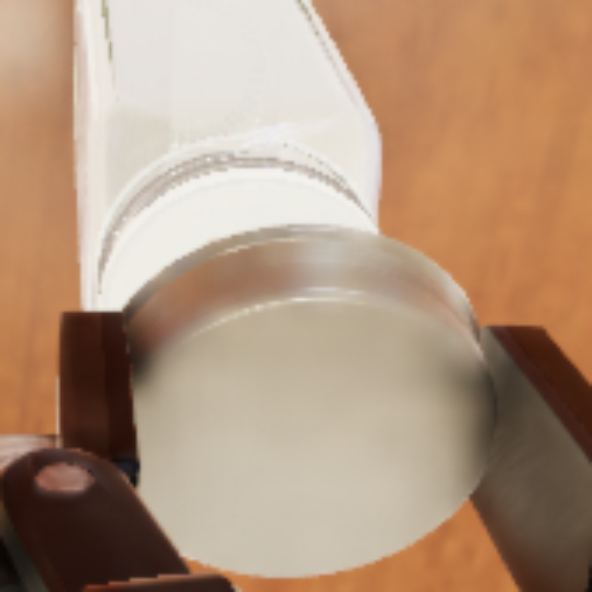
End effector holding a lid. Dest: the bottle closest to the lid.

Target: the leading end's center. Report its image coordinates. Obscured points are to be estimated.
[286, 377]
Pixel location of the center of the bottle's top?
[250, 319]
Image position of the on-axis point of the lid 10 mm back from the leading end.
[299, 436]
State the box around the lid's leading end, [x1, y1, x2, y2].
[94, 220, 481, 513]
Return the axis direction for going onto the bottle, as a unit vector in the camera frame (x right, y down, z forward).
[0.02, -0.42, 0.91]
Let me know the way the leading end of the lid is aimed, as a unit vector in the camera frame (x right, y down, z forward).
[0.00, -0.56, 0.83]
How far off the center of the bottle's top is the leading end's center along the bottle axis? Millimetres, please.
22.7 mm
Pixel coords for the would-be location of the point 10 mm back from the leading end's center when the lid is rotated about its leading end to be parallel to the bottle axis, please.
[299, 424]
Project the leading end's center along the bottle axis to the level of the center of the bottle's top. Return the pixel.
[260, 287]
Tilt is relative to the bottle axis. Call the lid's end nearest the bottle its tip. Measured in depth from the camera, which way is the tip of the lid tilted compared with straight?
Toward the camera
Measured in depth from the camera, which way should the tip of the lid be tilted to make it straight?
Away from the camera
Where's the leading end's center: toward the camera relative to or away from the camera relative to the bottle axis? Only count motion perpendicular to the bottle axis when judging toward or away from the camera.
Toward
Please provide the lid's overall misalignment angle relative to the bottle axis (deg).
10
